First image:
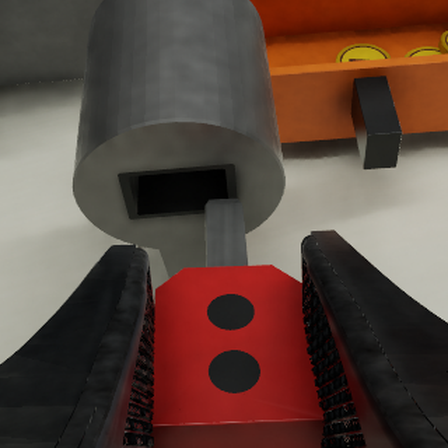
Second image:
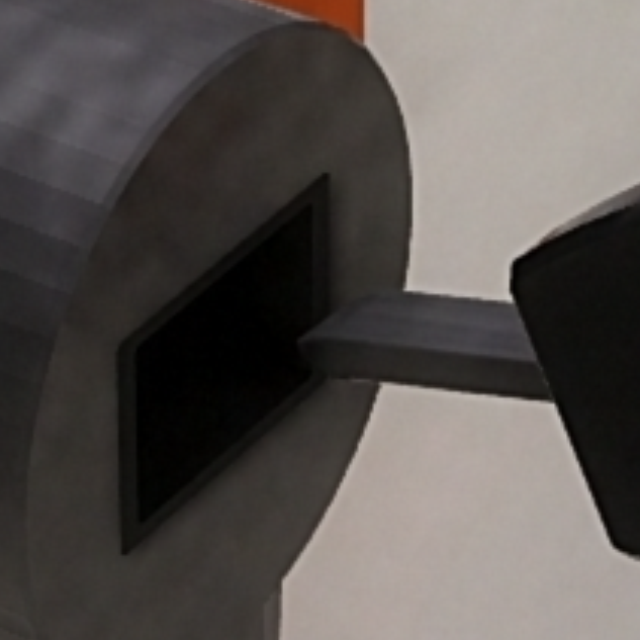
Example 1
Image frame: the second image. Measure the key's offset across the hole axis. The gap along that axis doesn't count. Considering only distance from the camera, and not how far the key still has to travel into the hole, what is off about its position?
It is too far from the camera
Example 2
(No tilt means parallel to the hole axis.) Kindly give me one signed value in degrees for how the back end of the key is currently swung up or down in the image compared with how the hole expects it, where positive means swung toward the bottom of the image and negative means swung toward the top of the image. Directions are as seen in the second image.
-11°
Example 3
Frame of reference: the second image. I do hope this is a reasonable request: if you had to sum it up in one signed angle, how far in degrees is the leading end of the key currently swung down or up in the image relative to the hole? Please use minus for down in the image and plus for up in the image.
-11°
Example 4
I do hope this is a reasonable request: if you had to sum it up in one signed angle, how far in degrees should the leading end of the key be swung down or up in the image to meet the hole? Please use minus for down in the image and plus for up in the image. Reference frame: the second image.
+11°
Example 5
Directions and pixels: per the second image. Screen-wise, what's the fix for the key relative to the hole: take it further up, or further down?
Take it further down on the screen.
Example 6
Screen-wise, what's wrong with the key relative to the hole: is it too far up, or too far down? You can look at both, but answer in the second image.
It's too far up on the screen.
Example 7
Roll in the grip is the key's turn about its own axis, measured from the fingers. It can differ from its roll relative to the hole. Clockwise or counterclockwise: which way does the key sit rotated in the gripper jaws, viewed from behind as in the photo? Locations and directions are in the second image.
Clockwise
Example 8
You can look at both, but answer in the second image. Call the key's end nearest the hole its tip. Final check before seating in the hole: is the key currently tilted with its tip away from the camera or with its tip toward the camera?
It is tilted with its tip 10° away from the camera.
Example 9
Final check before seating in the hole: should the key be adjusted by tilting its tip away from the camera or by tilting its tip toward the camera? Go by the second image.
It should be adjusted by tilting its tip 10° toward the camera.
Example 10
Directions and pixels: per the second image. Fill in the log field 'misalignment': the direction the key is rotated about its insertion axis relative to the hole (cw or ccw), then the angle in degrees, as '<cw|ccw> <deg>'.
cw 3
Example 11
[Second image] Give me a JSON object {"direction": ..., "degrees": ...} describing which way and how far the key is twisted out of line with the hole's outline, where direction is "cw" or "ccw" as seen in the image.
{"direction": "cw", "degrees": 3}
